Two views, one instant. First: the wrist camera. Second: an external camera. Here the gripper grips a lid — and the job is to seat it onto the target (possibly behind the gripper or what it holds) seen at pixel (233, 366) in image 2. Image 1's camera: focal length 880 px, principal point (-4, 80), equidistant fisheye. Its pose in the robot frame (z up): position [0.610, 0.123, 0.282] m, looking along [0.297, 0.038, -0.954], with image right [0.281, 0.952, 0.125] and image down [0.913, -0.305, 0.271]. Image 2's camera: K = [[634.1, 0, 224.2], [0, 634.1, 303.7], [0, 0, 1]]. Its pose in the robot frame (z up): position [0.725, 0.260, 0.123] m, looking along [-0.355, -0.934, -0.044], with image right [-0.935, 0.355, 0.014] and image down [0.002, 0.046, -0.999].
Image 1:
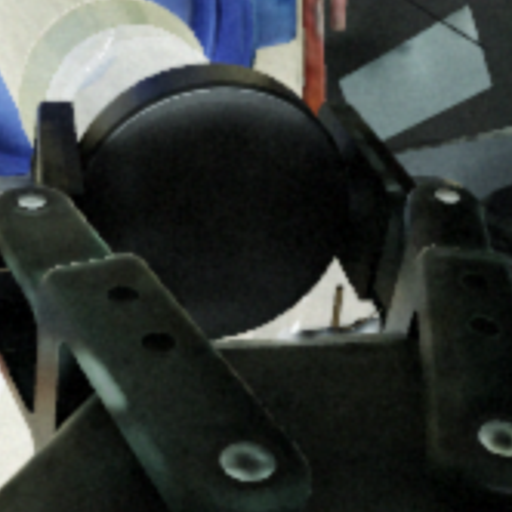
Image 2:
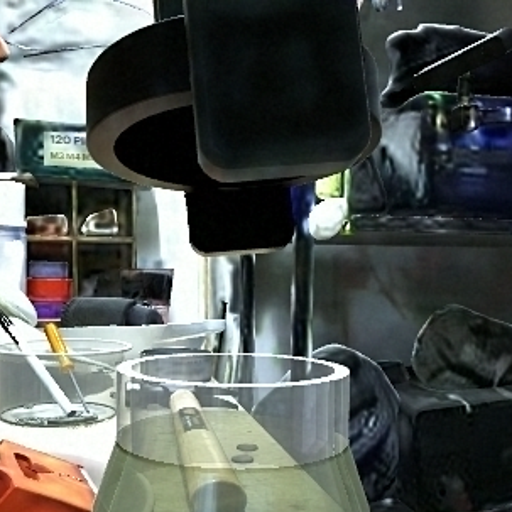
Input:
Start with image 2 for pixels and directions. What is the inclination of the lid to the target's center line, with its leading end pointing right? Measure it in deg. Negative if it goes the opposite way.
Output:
3
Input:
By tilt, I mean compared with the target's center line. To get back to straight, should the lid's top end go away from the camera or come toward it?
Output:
Toward
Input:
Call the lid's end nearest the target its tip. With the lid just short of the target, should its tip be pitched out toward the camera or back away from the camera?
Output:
Back away from the camera
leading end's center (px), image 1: (201, 194)
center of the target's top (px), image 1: (144, 126)
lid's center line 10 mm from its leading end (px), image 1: (211, 219)
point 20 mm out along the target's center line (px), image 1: (172, 158)
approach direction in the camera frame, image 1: [-0.13, -0.27, 0.95]
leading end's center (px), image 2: (233, 152)
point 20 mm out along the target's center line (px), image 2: (234, 252)
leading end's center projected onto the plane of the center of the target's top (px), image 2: (230, 366)
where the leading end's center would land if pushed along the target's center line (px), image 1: (144, 128)
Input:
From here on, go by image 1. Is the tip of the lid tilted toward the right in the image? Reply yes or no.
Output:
yes
